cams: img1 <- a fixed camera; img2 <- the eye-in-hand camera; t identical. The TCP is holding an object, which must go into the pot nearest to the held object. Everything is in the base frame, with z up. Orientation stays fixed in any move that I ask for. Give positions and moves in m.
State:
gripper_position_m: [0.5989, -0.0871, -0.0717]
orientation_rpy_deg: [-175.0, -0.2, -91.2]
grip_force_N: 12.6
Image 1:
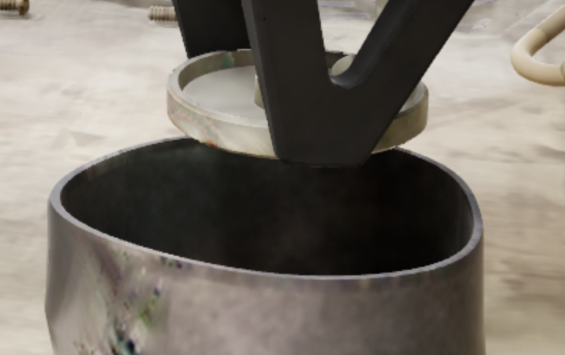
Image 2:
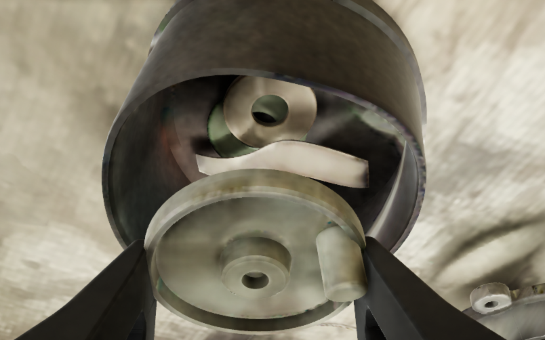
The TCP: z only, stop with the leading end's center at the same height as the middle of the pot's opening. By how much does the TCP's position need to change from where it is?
[0.0000, 0.0000, -0.0139]
